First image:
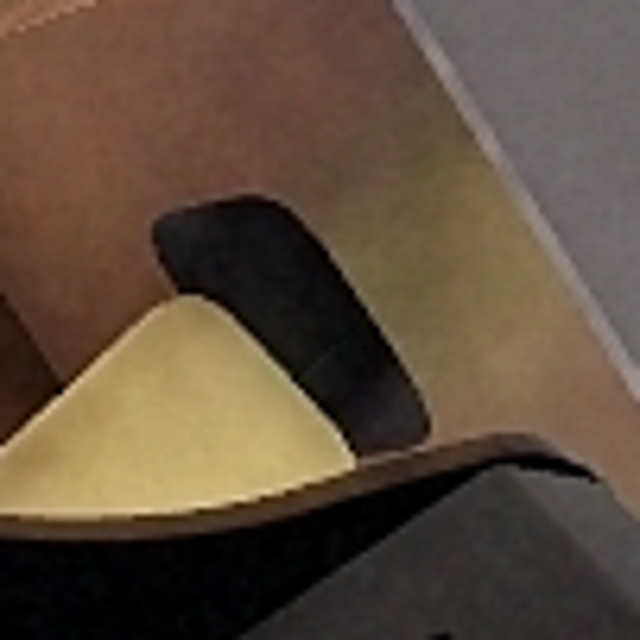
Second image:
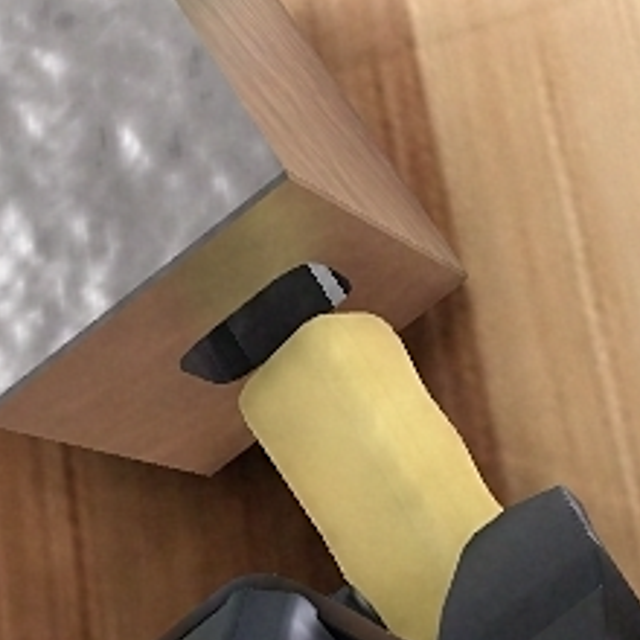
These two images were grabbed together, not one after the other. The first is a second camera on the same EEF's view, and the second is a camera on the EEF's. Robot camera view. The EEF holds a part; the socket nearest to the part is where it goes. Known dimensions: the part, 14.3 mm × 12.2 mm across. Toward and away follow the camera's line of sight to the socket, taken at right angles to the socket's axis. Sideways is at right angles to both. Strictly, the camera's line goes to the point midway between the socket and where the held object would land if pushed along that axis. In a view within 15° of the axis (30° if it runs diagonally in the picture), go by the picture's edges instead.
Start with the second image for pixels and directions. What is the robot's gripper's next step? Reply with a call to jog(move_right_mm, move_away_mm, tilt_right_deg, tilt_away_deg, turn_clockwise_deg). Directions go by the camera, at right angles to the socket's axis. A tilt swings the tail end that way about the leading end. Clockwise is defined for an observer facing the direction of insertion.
jog(-1.7, 0.2, -1, -1, 20)

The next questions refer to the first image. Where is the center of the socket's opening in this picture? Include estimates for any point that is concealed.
[289, 330]

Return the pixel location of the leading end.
[257, 396]

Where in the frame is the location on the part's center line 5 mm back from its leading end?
[195, 451]

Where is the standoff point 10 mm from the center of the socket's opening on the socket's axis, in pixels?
[166, 438]

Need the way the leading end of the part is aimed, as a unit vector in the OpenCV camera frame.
[0.67, -0.56, 0.48]

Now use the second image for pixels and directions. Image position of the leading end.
[300, 347]

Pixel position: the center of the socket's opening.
[265, 324]

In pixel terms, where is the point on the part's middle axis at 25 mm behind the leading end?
[449, 578]

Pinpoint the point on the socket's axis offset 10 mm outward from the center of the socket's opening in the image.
[320, 412]

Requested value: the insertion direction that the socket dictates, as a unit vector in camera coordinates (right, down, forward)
[-0.49, -0.73, 0.48]

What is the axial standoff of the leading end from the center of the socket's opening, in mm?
3.8 mm

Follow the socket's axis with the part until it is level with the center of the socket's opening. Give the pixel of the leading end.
[280, 314]

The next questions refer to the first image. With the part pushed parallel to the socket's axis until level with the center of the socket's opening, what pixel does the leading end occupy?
[303, 355]

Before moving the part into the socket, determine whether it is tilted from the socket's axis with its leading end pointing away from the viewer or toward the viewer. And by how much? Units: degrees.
toward, 1°

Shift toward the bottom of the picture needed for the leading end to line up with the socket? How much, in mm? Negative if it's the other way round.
-1.5
